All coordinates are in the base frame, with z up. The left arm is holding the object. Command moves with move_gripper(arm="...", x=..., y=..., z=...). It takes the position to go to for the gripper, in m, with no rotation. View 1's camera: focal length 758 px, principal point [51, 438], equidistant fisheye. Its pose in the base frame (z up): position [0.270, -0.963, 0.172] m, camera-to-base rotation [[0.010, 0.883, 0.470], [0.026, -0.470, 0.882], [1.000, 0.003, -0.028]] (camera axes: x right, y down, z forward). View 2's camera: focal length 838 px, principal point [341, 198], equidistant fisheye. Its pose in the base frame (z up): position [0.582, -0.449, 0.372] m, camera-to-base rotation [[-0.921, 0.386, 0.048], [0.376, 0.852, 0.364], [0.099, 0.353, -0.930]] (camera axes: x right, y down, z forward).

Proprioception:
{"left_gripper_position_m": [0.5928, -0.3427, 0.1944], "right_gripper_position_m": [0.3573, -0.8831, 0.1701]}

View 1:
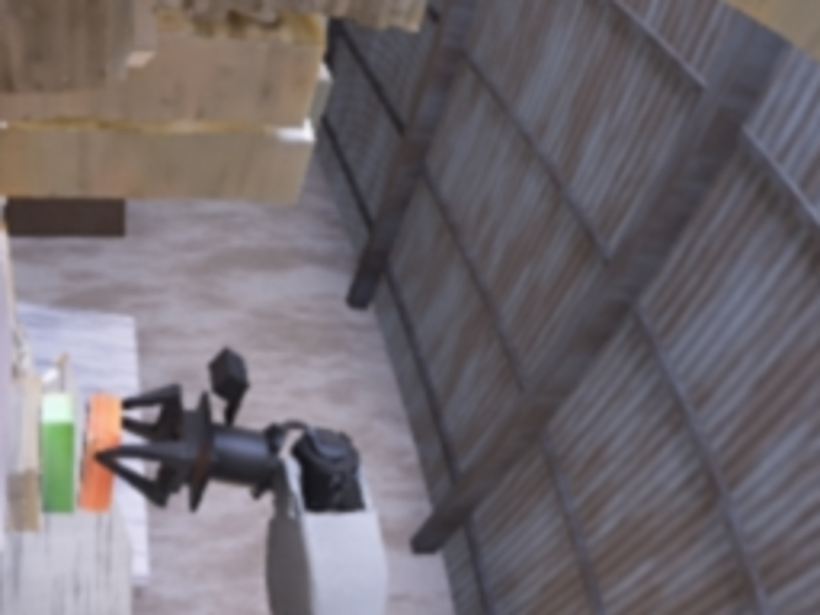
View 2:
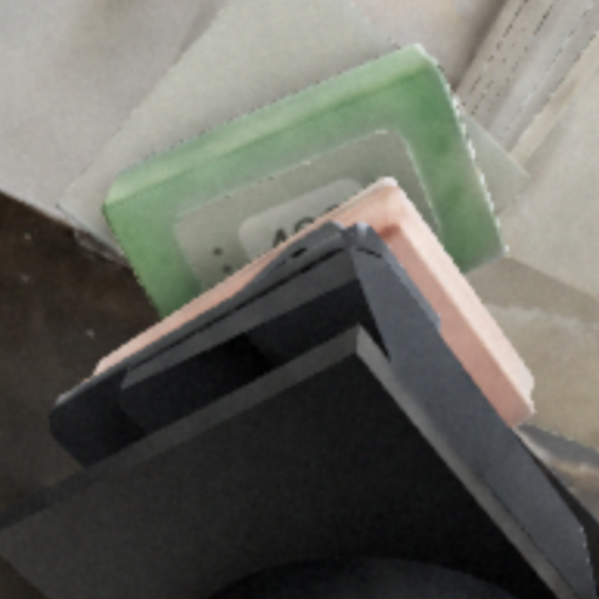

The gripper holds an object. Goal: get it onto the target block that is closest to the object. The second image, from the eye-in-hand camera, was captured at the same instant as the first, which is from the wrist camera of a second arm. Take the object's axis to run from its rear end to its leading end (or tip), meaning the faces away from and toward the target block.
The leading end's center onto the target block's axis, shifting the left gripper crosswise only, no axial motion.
move_gripper(arm="left", x=0.5780, y=-0.3718, z=0.1944)
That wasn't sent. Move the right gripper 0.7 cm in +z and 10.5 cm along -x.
move_gripper(arm="right", x=0.2523, y=-0.8831, z=0.1771)
